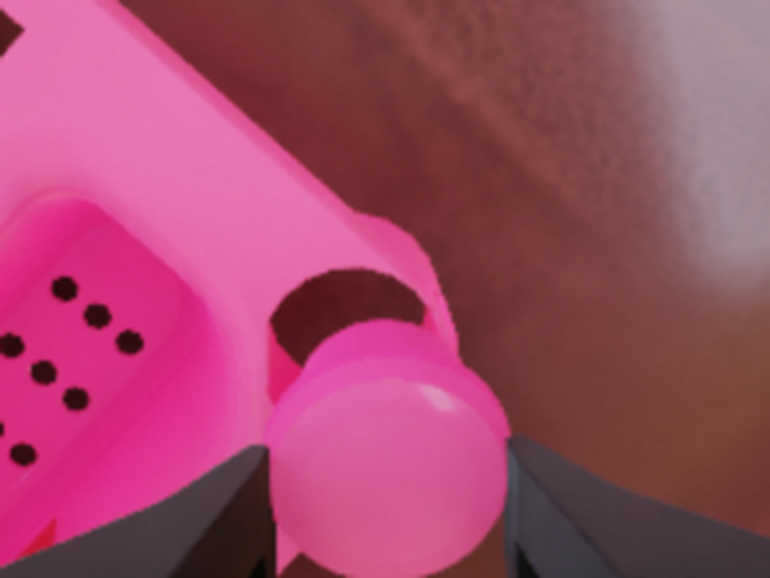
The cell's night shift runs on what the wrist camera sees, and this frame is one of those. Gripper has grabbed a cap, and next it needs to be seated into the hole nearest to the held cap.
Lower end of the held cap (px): (383, 398)
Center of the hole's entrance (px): (351, 357)
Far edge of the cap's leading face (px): (391, 472)
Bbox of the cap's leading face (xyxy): [296, 320, 469, 472]
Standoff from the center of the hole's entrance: 5 mm
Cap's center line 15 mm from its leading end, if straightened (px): (388, 435)
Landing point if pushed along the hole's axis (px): (382, 387)

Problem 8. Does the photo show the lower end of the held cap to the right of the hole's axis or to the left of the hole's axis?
Right

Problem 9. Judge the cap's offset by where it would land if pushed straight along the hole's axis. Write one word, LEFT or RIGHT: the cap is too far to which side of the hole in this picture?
RIGHT

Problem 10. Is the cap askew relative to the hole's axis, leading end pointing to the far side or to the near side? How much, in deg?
Near side, 12°

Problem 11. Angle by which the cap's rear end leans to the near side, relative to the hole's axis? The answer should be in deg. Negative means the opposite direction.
-12

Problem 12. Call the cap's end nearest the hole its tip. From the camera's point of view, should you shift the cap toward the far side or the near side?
The near side

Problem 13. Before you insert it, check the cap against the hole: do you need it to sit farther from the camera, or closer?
Closer
